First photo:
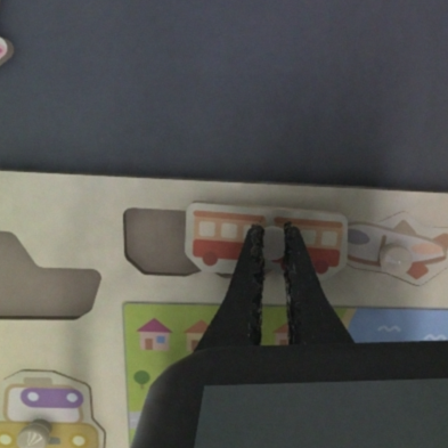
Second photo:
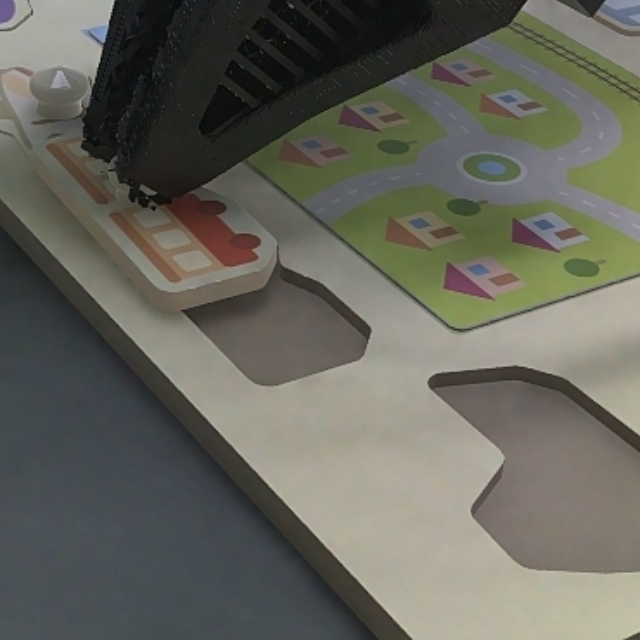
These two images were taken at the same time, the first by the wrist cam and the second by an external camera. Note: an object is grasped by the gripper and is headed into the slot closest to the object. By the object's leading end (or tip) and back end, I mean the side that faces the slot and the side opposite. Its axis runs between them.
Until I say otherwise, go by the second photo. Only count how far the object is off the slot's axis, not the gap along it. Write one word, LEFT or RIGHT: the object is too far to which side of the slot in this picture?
LEFT
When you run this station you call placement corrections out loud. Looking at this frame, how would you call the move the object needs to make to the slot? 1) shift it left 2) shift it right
2
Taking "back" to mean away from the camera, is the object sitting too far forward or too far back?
too far back
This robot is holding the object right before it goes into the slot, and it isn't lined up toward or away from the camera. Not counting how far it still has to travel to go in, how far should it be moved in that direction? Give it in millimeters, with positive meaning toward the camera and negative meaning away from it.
+19.2 mm
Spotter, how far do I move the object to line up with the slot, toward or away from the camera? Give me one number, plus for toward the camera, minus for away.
+19.2 mm
